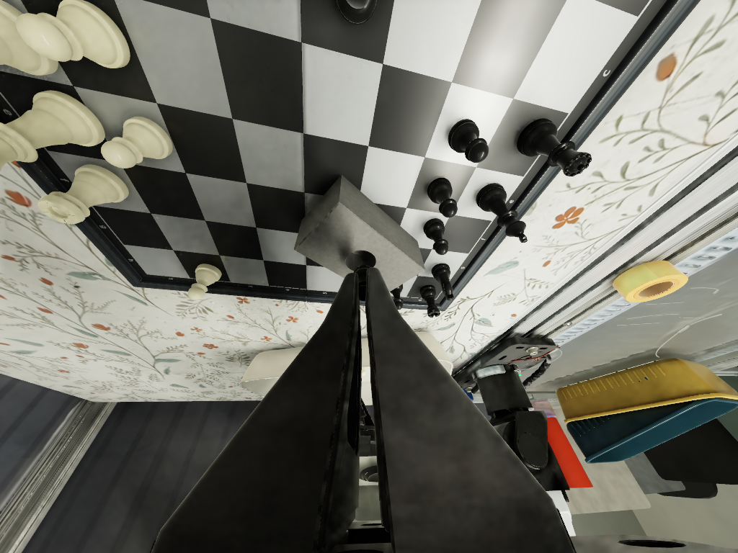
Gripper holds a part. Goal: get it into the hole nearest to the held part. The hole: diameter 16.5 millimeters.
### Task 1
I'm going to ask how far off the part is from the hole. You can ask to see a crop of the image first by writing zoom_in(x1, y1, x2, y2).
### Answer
zoom_in(290, 220, 420, 350)
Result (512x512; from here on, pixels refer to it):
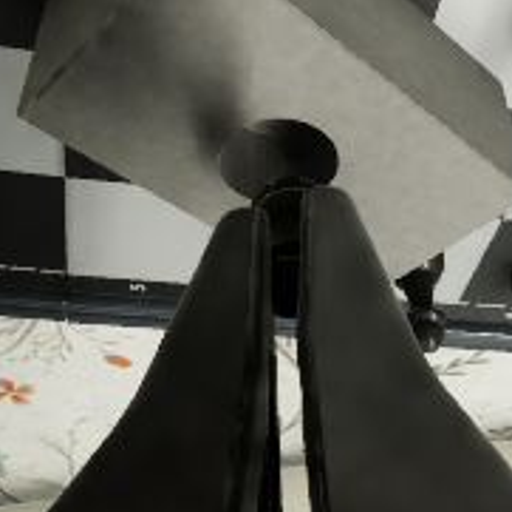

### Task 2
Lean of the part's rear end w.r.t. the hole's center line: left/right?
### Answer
left

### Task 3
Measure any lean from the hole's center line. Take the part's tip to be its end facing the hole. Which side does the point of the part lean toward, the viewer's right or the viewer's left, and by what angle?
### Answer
The viewer's right, 2°

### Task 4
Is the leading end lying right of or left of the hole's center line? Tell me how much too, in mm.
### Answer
1.9 mm right

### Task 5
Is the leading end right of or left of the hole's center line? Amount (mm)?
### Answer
1.9 mm right

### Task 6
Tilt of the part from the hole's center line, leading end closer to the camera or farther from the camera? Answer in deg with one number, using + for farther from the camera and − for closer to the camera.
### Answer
28

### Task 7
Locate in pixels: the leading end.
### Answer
(294, 220)

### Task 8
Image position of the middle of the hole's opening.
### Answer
(278, 163)

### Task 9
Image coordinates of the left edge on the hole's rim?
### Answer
(218, 165)

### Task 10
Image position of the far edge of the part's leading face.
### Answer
(294, 263)

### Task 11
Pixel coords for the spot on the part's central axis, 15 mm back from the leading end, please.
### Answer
(292, 267)

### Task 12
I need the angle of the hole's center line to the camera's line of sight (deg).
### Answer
45

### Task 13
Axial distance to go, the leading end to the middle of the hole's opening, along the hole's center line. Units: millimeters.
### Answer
9.9 mm

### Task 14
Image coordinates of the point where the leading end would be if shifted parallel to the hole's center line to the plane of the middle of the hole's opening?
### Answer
(292, 165)
